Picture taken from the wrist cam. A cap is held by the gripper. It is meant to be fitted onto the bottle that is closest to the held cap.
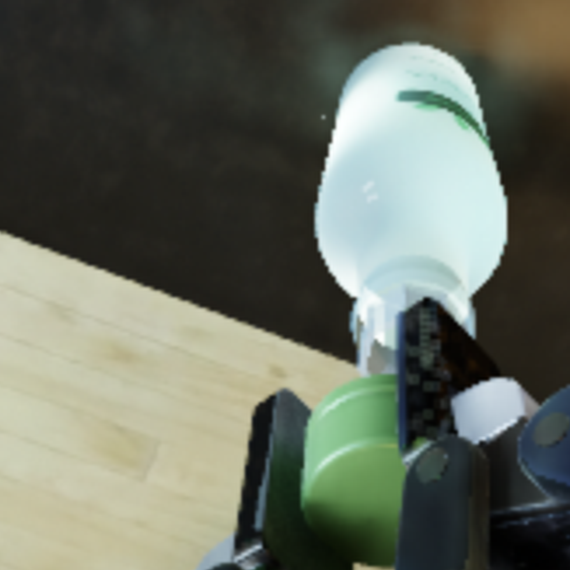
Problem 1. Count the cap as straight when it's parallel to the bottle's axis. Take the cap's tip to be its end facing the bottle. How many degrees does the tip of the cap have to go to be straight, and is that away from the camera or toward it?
6°, away from the camera
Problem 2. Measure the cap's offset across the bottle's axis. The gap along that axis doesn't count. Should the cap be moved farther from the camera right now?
Yes
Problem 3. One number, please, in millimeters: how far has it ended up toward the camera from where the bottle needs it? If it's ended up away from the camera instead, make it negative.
+5 mm
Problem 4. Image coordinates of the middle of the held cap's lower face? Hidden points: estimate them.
(388, 439)
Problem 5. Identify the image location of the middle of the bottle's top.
(414, 362)
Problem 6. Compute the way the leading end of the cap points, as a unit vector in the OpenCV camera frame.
[0.04, -0.45, 0.89]
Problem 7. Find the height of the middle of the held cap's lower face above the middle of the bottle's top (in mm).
33
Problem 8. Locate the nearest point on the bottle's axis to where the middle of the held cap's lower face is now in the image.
(416, 466)
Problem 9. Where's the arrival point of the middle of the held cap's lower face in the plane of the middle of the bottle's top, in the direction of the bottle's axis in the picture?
(390, 338)
